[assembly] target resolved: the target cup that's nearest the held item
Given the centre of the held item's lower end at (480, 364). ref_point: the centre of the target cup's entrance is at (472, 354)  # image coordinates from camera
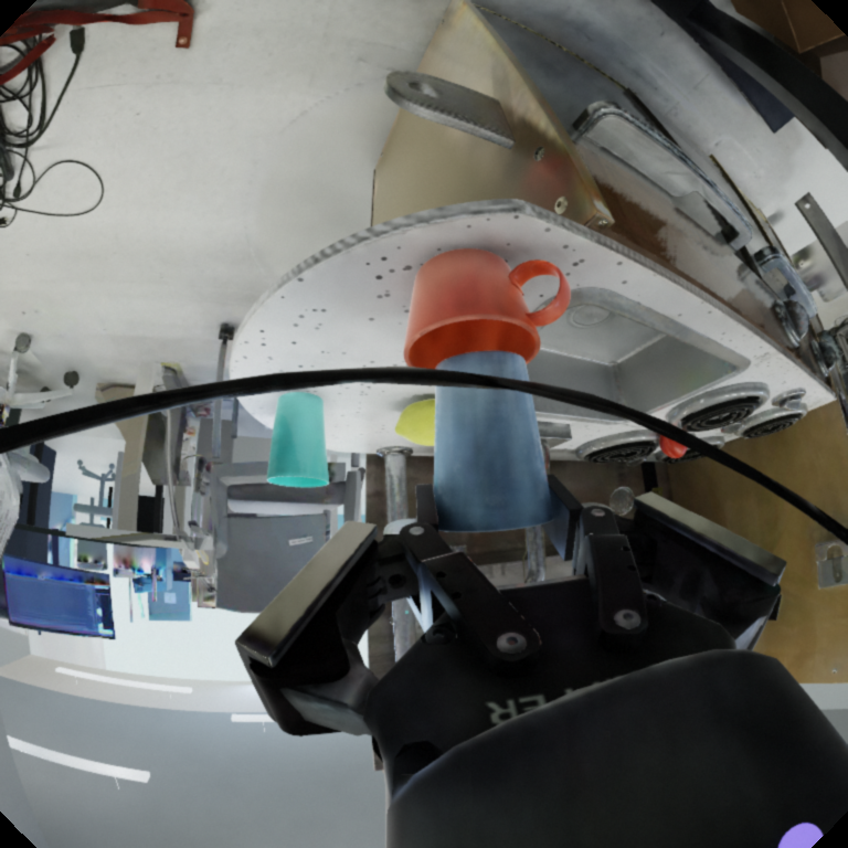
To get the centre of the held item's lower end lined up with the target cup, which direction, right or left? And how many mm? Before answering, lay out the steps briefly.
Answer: Leading end at (480, 364), target cup at (472, 354)
Gap along the axis ≈ 4.9 mm
Pushed straight in, it lands at (478, 353)
Its miss has a component of 6.1 px right
Scale that way ≈ 2.35 px/mm
Offset = 6.1 / 2.35 = 2.6 mm
=> 2.6 mm left

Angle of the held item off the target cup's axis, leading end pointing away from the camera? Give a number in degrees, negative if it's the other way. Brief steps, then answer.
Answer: If it were straight, the held item would be seen about 64° from end-on
It's seen about 74° from end-on
Its tail end leans 74 - 64 = 10° away from the camera, so its leading end points towards the camera
=> -10

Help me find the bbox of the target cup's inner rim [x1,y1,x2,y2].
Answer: [409, 320, 535, 380]

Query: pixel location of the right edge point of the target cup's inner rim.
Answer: (535, 347)

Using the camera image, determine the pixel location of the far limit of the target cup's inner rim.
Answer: (476, 379)

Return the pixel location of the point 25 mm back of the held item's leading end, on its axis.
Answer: (485, 423)

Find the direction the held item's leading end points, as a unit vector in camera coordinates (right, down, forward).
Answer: [-0.06, -0.99, 0.14]

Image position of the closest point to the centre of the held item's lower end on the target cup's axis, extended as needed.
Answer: (473, 364)
